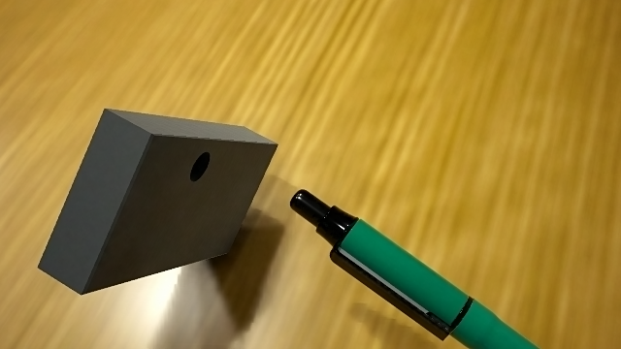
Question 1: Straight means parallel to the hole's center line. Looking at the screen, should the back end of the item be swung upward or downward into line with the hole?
upward

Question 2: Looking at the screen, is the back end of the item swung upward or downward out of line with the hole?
downward

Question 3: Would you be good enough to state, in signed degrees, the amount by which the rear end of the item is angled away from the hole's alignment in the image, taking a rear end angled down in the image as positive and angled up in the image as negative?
+8°

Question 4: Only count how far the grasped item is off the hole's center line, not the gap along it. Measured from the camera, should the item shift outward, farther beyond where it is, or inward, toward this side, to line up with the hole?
Outward

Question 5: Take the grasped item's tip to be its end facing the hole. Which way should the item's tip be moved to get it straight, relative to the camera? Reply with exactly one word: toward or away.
away

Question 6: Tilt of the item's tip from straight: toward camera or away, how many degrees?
Toward, 7°

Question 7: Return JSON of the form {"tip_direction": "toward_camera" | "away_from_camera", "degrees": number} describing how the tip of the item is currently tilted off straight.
{"tip_direction": "toward_camera", "degrees": 7}

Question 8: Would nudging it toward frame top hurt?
Yes

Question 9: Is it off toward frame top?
Yes

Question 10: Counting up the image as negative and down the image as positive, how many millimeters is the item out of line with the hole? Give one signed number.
-5 mm
